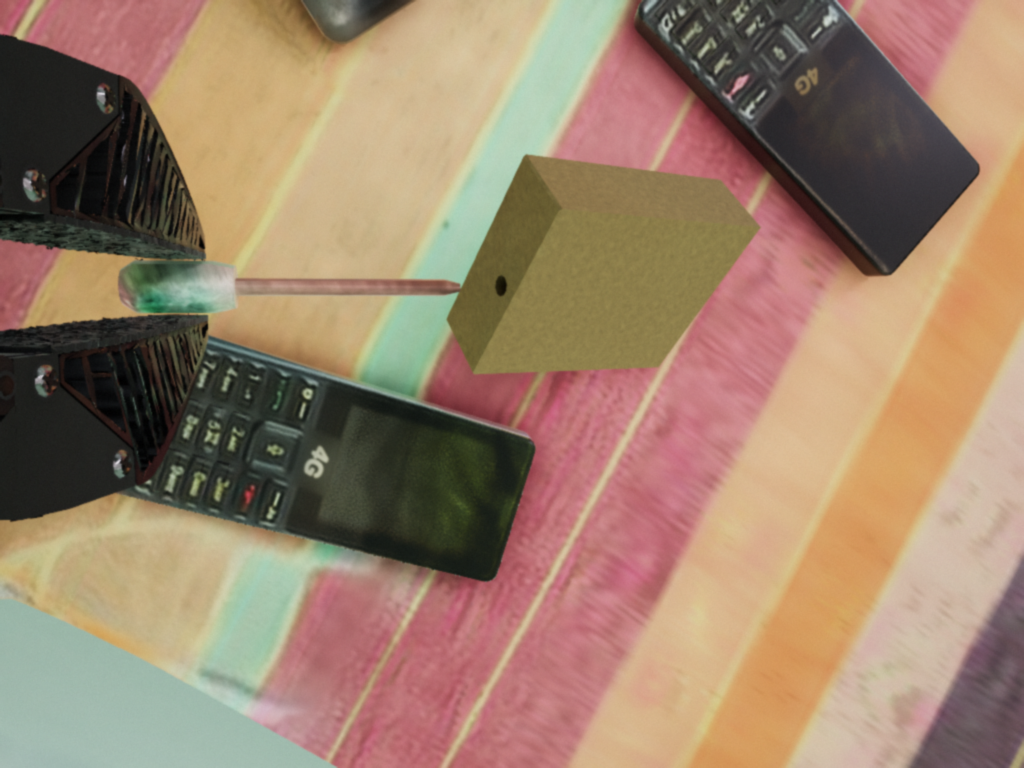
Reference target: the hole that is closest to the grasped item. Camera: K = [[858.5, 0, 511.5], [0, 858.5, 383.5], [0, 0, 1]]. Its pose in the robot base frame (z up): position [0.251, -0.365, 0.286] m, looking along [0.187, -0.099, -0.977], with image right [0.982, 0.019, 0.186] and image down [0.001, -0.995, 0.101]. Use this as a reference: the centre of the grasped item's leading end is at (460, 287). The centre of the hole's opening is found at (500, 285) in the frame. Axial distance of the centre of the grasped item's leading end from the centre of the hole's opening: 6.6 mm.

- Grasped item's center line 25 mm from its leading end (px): (354, 287)
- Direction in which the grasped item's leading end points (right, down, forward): [0.98, -0.02, 0.19]
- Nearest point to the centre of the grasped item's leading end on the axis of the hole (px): (477, 285)
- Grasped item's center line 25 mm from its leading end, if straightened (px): (363, 285)
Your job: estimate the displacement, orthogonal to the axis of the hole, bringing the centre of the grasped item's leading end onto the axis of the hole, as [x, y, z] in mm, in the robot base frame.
[3.1, 0.6, 7.3]
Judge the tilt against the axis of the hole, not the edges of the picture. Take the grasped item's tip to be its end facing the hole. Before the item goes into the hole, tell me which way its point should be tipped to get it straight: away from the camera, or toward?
Away
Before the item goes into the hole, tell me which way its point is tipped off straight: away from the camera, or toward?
Toward
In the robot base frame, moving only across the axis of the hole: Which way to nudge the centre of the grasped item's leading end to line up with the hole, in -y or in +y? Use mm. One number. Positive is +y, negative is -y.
1
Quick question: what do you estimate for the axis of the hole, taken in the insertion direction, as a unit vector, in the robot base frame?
[0.92, 0.00, -0.39]
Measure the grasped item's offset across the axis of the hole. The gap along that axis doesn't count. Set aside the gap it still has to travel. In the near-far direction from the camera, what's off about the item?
It's too far from the camera.
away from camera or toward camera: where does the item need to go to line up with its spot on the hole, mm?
toward camera, 8 mm
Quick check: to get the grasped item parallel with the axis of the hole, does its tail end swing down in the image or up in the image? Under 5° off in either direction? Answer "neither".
neither
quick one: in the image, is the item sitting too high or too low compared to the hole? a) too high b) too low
b
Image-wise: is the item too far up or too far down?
Too far down
